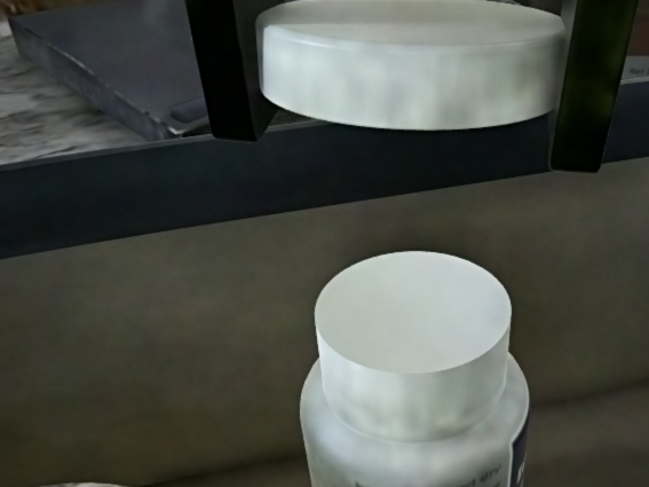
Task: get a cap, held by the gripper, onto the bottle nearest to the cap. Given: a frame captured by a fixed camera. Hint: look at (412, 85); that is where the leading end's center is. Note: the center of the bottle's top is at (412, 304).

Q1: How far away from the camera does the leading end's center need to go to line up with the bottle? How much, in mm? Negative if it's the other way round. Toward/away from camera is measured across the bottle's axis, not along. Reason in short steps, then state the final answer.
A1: Leading end at (412, 85), bottle at (412, 304)
Gap along the axis ≈ 50.8 mm
Pushed straight on, it lands at (416, 333)
Its miss has a component of 28.3 px toward the camera
Scale that way ≈ 3.15 px/mm
Offset = 28.3 / 3.15 = 9.0 mm
Final answer: 9.0

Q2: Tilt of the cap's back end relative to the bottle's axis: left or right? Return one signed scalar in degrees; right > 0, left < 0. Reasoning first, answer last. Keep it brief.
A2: Leading end at (412, 85)
10 mm back along its center line: (414, 19)
If it were straight, that would be at (411, 20)
The difference has a component of 3.0 px right
At about 6.69 px/mm, that's 3.0 / 6.69 = 0.4 mm
Its back end leans asin(0.4 / 10) = 2° that way, so its leading end points left
Final answer: 2

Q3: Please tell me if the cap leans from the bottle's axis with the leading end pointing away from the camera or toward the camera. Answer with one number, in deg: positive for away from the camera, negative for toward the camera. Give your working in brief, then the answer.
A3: Leading end at (412, 85)
10 mm back along its center line: (414, 19)
If it were straight, that would be at (411, 20)
The difference has a component of 2.3 px away from the camera
At about 1.91 px/mm, that's 2.3 / 1.91 = 1.2 mm
Its back end leans asin(1.2 / 10) = 7° that way, so its leading end points toward the camera
Final answer: -7

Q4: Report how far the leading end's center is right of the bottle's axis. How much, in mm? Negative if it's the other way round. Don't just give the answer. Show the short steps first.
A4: Leading end at (412, 85), bottle at (412, 304)
Gap along the axis ≈ 50.8 mm
Pushed straight on, it lands at (416, 333)
Its miss has a component of 3.3 px right
Scale that way ≈ 4.92 px/mm
Offset = 3.3 / 4.92 = 0.7 mm
Final answer: 0.7
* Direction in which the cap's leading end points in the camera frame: [-0.03, 0.89, 0.46]
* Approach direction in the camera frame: [0.01, 0.83, 0.56]
